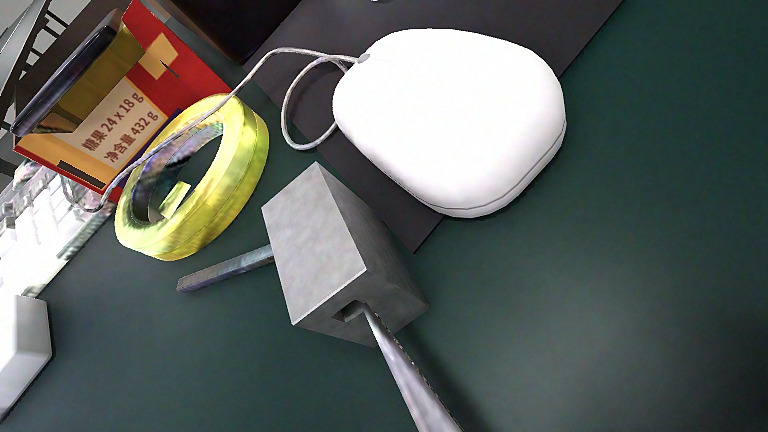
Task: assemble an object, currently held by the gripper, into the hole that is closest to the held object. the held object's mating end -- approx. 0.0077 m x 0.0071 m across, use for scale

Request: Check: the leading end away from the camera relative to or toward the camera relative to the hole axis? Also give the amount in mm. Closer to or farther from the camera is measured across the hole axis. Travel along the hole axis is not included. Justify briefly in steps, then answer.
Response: Leading end at (368, 308), hole at (350, 311)
Gap along the axis ≈ 1.9 mm
Pushed straight in, it lands at (366, 303)
Its miss has a component of 1.2 px toward the camera
Scale that way ≈ 1.76 px/mm
Offset = 1.2 / 1.76 = 0.7 mm
Final answer: toward, 0.7 mm
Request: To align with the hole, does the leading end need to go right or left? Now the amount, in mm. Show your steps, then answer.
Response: Leading end at (368, 308), hole at (350, 311)
Gap along the axis ≈ 1.9 mm
Pushed straight in, it lands at (366, 303)
Its miss has a component of 17.7 px right
Scale that way ≈ 3.73 px/mm
Offset = 17.7 / 3.73 = 4.7 mm
Final answer: left, 4.7 mm
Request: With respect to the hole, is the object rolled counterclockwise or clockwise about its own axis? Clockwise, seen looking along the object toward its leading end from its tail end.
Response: clockwise
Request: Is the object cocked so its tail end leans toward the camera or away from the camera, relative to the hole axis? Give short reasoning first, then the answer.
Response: If it were straight, the object would be seen about 63° from end-on
It's seen about 58° from end-on
Its tail end leans 63 - 58 = 5° toward the camera, so its leading end points away from the camera
Final answer: toward
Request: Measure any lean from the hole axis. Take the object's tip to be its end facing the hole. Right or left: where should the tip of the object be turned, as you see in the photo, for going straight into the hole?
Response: right
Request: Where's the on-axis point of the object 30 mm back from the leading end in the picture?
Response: (431, 413)
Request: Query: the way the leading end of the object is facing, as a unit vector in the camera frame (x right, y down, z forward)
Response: [-0.47, -0.56, 0.68]
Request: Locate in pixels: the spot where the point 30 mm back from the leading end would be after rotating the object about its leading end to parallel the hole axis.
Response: (419, 425)
